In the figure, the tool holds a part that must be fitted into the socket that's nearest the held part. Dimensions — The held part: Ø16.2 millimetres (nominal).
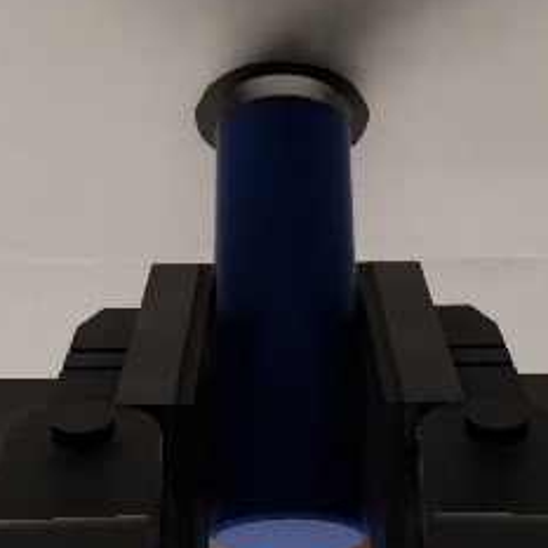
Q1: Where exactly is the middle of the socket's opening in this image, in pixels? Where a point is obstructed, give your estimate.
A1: [282, 118]
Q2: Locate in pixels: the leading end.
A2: [282, 127]
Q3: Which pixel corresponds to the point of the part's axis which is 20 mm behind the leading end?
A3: [285, 279]
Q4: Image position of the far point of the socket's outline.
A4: [283, 160]
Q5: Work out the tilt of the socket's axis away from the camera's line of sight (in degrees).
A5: 52
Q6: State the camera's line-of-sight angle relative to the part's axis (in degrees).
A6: 60
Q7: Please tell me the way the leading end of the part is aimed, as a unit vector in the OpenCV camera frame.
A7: [-0.01, -0.83, 0.55]
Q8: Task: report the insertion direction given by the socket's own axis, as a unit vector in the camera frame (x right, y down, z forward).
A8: [-0.01, -0.75, 0.66]
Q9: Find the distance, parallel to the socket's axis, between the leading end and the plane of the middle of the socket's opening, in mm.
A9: 3.7 mm
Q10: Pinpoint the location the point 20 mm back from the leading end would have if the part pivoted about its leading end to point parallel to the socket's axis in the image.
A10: [284, 267]
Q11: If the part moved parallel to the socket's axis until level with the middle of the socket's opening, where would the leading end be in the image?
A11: [282, 103]
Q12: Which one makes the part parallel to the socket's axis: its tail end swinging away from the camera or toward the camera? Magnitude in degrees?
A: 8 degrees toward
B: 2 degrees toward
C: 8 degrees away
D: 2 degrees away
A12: A
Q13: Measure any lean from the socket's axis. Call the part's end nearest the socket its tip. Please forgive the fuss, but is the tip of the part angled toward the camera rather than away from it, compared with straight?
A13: Yes
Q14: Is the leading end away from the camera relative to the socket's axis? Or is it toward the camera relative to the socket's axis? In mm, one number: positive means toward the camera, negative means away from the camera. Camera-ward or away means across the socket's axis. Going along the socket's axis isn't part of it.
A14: 3.1
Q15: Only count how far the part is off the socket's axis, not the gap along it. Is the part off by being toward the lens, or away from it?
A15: Toward the lens, 3.1 mm.
